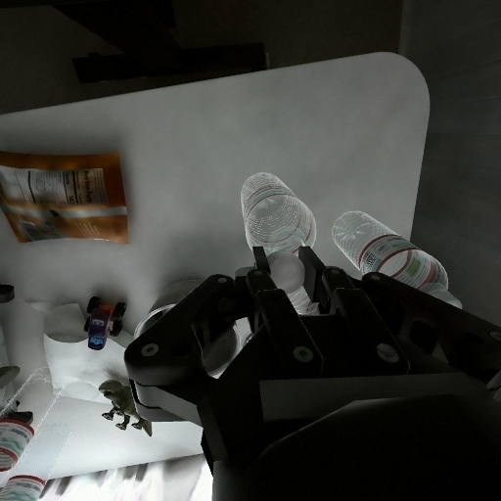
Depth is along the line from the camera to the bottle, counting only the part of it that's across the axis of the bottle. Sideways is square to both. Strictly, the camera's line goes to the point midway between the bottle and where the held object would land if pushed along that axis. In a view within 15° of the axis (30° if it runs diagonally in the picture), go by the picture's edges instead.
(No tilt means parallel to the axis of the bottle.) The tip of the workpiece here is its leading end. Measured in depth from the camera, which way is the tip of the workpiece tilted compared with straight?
Away from the camera
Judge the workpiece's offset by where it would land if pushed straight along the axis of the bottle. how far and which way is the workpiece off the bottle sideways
10.6 mm left
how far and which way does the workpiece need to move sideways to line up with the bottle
10.6 mm right
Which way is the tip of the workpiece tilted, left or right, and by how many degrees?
Left, 5 degrees
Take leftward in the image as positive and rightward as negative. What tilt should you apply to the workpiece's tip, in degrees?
-5°
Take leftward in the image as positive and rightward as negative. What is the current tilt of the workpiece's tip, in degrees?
5°
